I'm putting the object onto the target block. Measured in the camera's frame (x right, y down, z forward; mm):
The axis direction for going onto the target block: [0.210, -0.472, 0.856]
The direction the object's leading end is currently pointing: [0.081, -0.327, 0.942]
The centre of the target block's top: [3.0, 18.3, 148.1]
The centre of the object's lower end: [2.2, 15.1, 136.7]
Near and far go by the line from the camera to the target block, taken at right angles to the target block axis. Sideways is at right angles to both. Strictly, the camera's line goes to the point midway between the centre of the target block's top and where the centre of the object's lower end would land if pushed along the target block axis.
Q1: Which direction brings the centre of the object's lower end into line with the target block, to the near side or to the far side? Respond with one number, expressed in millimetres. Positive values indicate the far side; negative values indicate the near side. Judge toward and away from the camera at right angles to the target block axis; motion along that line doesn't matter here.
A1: 8.3
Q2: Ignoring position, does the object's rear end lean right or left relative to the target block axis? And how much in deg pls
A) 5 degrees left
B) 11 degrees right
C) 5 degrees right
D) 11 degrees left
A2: C
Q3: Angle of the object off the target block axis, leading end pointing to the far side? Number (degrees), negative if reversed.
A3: 11
